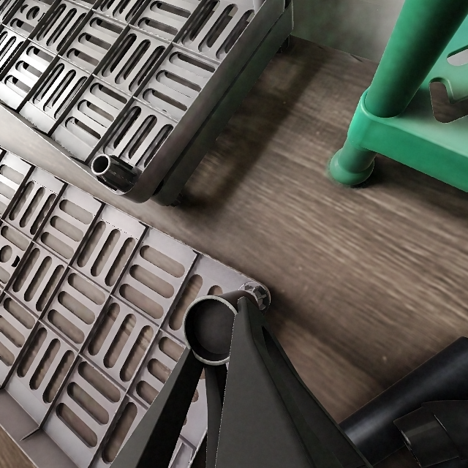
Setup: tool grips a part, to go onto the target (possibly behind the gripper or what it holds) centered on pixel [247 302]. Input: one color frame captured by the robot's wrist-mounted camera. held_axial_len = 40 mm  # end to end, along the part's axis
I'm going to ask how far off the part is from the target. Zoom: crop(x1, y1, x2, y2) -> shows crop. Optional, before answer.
crop(180, 260, 280, 360)
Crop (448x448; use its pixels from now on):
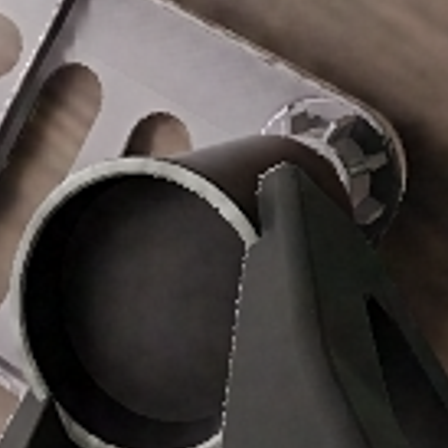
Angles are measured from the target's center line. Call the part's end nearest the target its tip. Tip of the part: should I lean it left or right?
Left.
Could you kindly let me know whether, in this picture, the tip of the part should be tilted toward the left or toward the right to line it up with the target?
The tip should be tilted toward the left.
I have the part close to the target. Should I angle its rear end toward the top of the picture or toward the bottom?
Top
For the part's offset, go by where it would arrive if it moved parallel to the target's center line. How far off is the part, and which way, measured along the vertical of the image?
3.2 mm toward the bottom
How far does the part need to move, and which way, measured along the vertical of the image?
3.2 mm toward the top
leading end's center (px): [272, 222]
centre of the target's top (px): [301, 189]
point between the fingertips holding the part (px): [215, 265]
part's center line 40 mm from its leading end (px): [138, 313]
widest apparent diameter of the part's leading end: 186 px
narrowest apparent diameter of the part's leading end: 165 px
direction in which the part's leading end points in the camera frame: [0.33, 0.10, 0.94]
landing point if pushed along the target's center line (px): [288, 213]
